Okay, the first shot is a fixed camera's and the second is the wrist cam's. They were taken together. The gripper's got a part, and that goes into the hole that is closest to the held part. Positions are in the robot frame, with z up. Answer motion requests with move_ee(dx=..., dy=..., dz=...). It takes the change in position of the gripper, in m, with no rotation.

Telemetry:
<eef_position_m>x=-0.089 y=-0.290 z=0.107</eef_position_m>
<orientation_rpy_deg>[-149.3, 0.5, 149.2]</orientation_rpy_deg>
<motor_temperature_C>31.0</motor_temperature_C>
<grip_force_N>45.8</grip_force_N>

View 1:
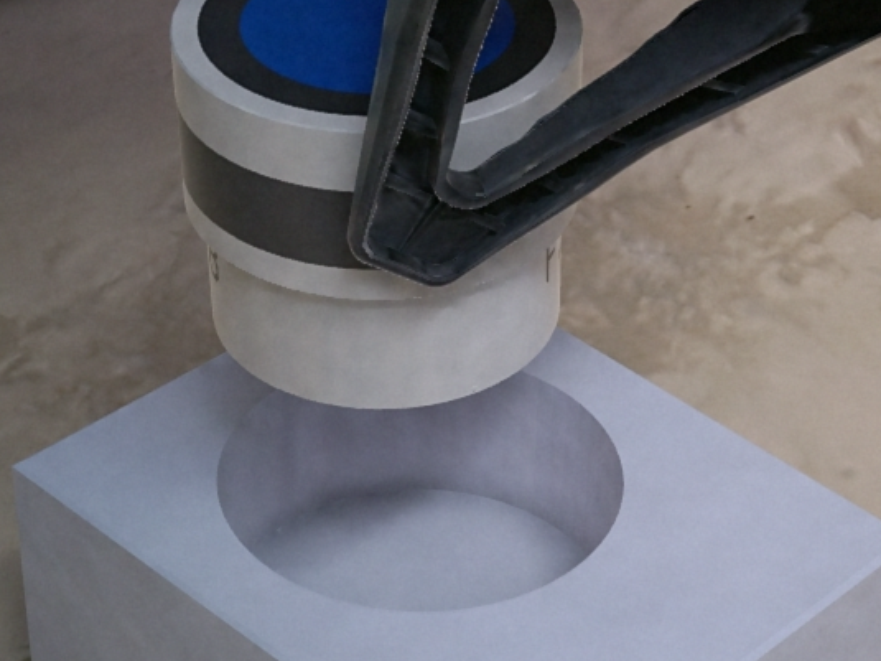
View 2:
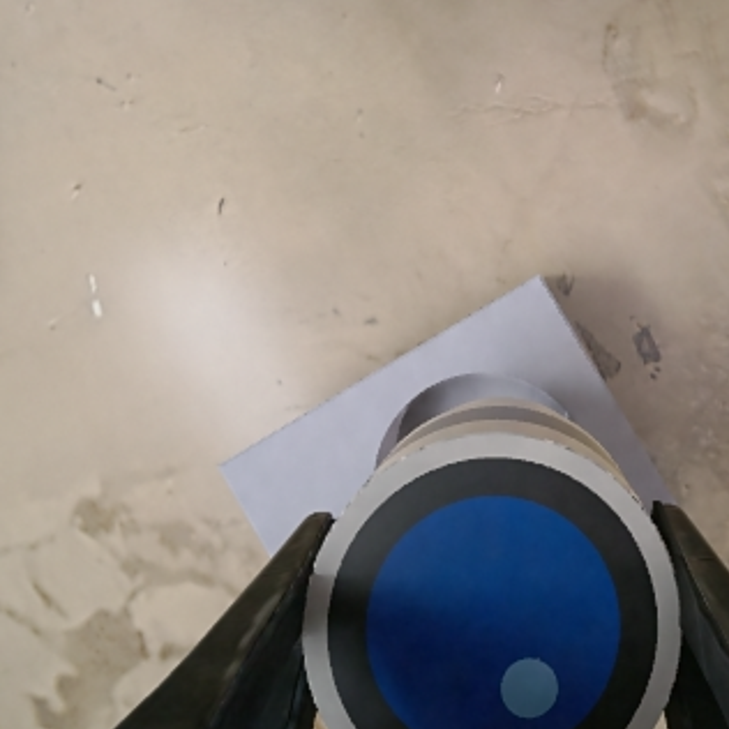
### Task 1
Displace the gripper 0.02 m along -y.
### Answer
move_ee(dx=0.000, dy=-0.020, dz=0.000)
